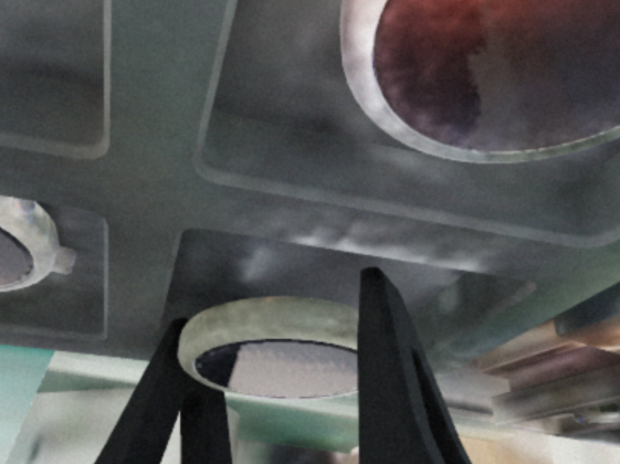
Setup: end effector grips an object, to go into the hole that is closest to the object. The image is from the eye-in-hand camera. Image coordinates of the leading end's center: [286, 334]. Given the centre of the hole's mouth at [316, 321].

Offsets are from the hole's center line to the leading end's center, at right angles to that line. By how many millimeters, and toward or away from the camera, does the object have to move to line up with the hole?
3.0 mm toward the camera.
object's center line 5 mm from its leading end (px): [286, 357]
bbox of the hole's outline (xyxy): [152, 225, 544, 376]
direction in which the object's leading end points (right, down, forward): [0.03, -0.82, 0.57]
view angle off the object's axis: 69.0°
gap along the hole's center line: 0.0021 m
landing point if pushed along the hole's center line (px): [286, 325]
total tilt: 1.1°
